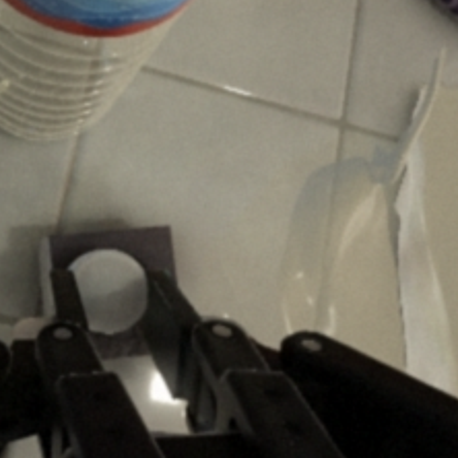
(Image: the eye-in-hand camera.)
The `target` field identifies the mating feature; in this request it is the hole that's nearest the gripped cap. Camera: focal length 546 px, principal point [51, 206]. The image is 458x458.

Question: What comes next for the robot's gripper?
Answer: Shift the gripped cap 5 mm right. Then guide it straight in.
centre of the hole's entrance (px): [114, 290]
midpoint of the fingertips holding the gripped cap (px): [104, 299]
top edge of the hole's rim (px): [113, 249]
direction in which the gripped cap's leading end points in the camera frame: [-0.11, 0.14, 0.98]
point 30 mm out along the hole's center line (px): [142, 290]
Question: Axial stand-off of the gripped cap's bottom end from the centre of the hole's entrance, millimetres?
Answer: Unclear from nearly end-on: about 0 to 14 mm. A side view would settle it.
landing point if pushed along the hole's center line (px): [99, 290]
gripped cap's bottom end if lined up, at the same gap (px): [116, 290]
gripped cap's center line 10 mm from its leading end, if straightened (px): [108, 290]
